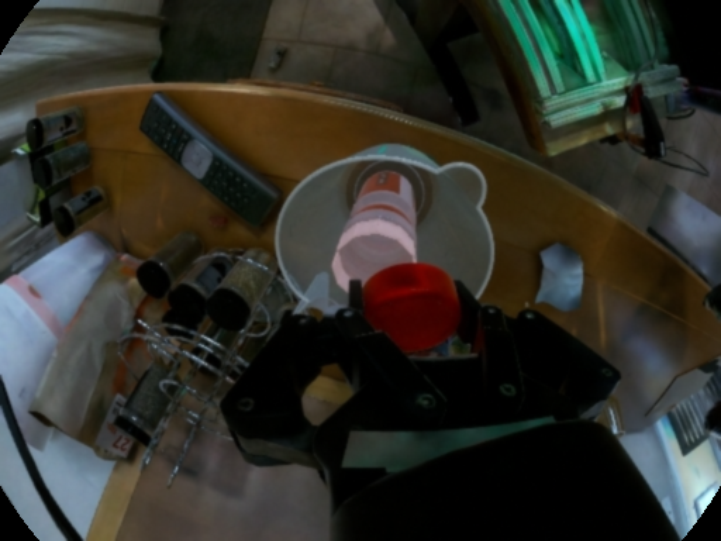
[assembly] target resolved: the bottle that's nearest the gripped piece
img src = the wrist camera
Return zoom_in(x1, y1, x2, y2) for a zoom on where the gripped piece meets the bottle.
zoom_in(330, 160, 610, 440)
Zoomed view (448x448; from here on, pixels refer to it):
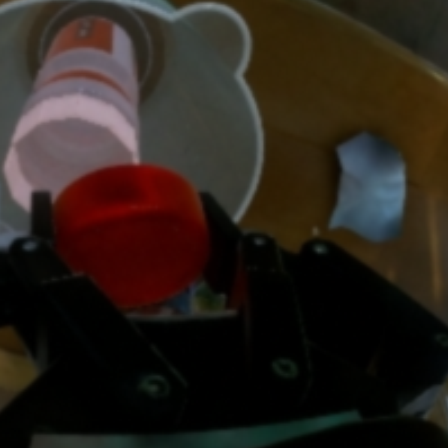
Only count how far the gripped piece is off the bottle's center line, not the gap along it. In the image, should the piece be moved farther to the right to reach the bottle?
No
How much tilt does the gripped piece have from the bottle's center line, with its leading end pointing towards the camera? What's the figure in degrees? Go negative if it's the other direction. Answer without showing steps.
9
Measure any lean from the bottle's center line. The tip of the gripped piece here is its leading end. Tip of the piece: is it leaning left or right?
Left.
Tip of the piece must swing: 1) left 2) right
2
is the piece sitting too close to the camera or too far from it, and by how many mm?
too far from the camera, 13.0 mm
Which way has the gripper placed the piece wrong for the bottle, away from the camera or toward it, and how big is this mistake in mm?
Away from the camera, 13.0 mm.
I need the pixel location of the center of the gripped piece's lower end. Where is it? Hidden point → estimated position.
[125, 221]
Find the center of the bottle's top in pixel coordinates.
[71, 176]
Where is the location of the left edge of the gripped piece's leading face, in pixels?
[47, 222]
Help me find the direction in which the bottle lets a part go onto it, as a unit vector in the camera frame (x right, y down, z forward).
[0.13, -0.56, 0.82]
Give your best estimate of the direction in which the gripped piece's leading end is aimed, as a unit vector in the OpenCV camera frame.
[0.01, -0.68, 0.73]
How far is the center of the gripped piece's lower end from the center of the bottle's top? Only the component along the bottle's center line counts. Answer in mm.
6.8 mm
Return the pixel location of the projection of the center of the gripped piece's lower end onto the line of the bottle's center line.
[69, 187]
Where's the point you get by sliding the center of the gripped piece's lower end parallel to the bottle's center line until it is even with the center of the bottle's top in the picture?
[125, 209]
